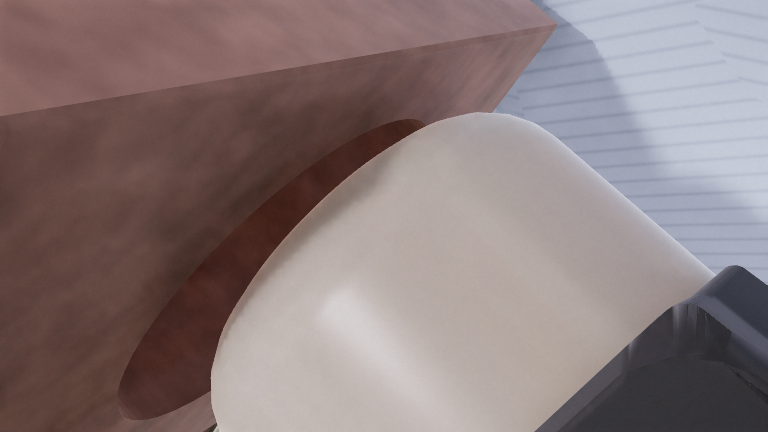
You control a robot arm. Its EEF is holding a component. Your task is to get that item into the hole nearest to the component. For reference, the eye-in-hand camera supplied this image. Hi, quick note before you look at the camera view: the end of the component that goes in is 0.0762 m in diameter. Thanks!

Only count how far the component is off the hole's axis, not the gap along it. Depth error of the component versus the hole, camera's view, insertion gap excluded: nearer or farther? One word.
nearer
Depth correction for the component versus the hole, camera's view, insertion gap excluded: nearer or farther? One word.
farther
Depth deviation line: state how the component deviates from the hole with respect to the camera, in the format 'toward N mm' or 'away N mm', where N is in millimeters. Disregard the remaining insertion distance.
toward 21.1 mm
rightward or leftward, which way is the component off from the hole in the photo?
rightward
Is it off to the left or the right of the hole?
right
